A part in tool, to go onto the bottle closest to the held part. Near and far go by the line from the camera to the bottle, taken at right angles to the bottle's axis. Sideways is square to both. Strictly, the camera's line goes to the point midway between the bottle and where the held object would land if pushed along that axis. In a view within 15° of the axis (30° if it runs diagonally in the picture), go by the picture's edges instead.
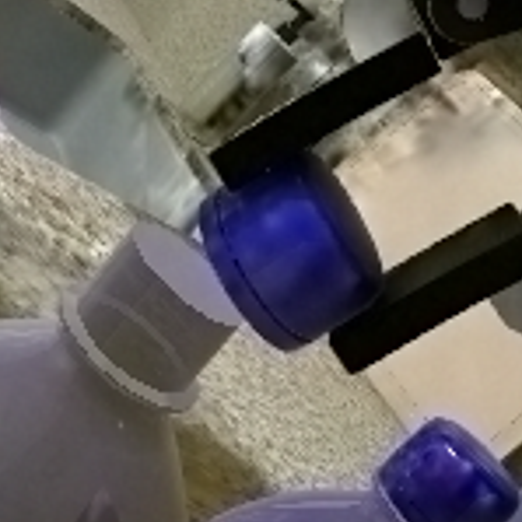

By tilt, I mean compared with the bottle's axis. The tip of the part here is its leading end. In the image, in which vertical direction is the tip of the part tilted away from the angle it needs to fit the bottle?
Up
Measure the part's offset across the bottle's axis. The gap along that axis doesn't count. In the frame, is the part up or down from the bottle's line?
It's down from the line in the frame.
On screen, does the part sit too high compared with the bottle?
No
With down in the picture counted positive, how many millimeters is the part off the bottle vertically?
8 mm
